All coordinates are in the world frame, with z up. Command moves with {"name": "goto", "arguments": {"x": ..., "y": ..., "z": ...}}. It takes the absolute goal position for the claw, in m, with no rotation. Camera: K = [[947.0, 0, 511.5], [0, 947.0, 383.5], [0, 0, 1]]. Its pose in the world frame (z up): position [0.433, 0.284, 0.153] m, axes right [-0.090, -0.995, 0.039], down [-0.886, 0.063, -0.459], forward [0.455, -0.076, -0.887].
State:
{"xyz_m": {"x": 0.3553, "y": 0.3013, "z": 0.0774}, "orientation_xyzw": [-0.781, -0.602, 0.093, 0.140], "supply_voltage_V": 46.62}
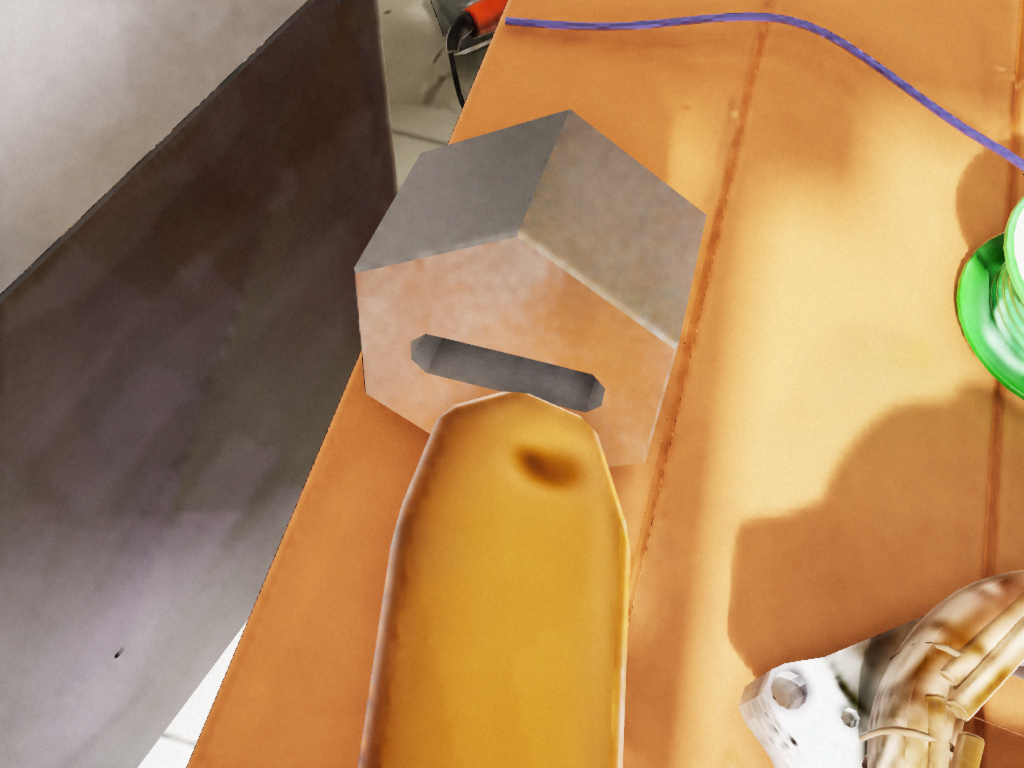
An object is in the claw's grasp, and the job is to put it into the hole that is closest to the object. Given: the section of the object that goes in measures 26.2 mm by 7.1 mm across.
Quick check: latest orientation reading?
[-0.781, -0.602, 0.093, 0.140]
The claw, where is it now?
{"x": 0.3553, "y": 0.3013, "z": 0.0774}
